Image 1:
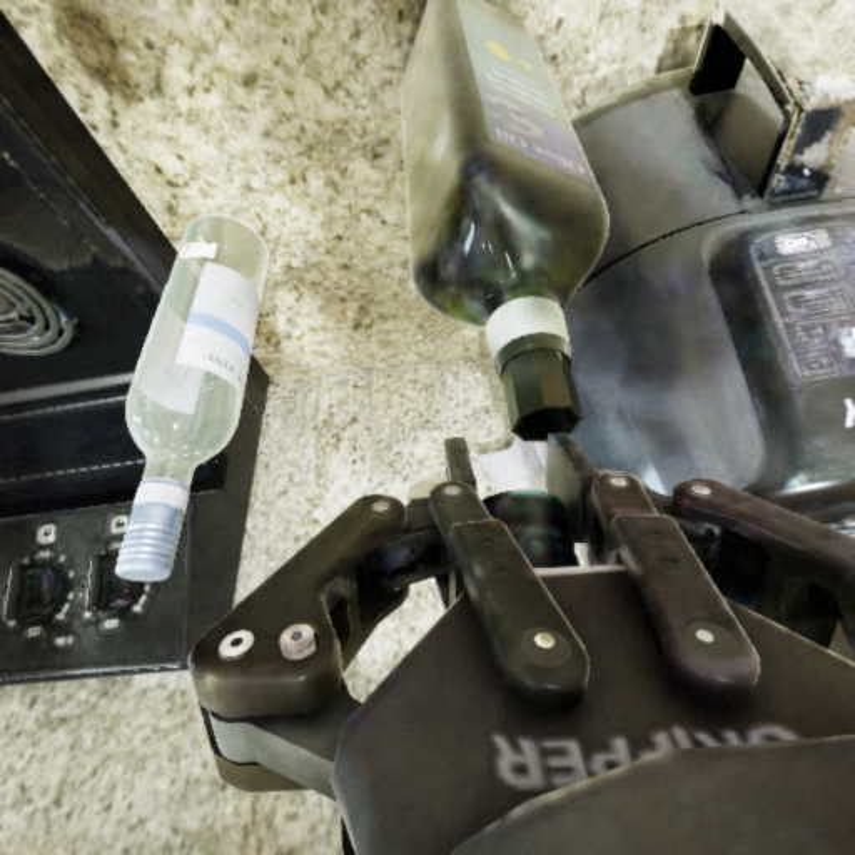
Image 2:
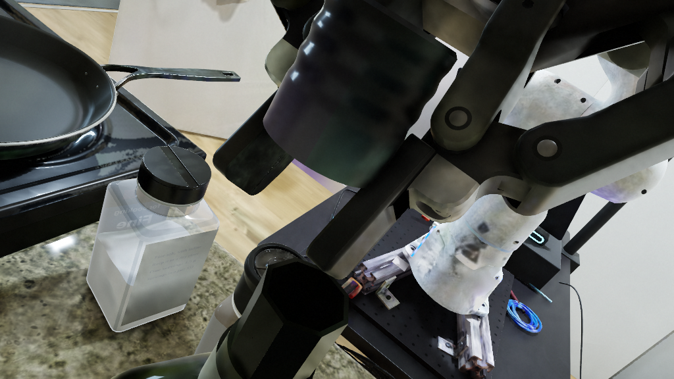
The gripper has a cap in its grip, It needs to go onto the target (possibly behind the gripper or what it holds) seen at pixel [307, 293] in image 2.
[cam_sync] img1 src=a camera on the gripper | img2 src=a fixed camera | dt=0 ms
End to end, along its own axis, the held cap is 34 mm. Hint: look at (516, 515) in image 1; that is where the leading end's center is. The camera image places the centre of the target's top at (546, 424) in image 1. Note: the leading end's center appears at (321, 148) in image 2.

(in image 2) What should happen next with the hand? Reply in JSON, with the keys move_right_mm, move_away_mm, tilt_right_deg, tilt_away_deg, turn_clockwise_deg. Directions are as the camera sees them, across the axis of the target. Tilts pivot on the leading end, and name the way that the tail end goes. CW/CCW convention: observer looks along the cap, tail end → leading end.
{"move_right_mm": 14.7, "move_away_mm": -8.6, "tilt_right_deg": -2, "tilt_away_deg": -8, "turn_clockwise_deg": 0}
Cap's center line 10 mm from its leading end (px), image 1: (521, 544)
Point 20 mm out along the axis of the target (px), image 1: (558, 474)
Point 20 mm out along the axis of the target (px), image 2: (340, 240)
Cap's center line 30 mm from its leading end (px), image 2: (388, 34)
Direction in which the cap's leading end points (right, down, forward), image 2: [-0.49, 0.79, 0.37]
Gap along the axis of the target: 34.7 mm
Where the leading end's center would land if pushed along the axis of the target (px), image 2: (270, 248)
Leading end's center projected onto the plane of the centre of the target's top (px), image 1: (501, 424)
